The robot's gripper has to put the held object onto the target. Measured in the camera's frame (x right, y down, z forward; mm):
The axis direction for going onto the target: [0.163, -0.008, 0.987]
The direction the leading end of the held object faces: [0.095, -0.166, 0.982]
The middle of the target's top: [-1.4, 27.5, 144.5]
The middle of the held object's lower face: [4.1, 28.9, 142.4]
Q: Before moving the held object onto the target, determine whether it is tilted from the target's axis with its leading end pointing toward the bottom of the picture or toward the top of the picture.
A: Up
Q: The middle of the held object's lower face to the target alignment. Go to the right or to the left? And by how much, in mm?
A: 5.8 mm left
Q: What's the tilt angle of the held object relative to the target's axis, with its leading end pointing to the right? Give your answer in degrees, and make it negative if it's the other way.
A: -4
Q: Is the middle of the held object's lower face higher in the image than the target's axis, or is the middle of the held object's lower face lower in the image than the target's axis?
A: Lower
